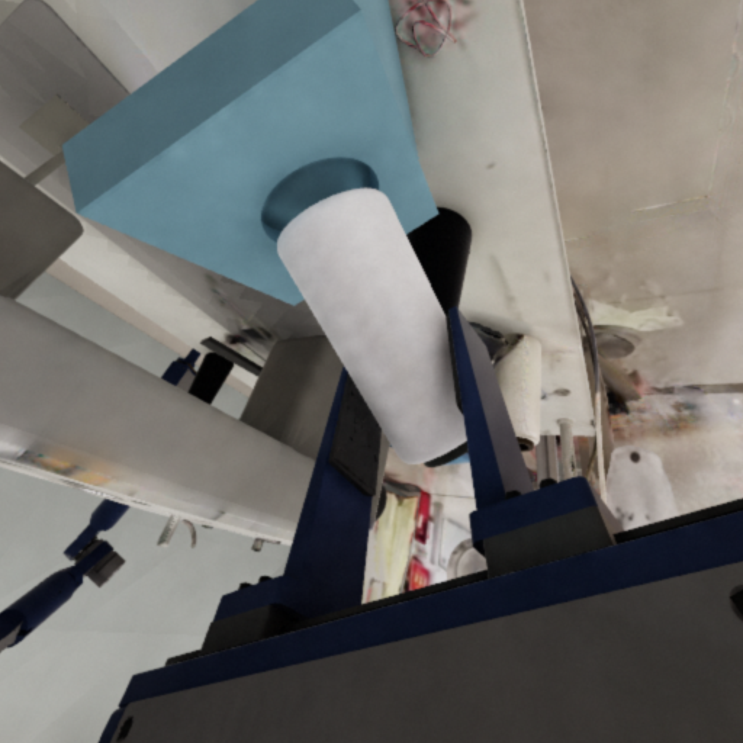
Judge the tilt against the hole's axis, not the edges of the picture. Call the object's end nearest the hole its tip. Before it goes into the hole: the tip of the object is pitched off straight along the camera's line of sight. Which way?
Toward the lens

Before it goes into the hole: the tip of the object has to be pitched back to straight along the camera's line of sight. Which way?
Away from the lens

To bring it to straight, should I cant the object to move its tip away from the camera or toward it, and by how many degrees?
Tip away from the camera, 13°
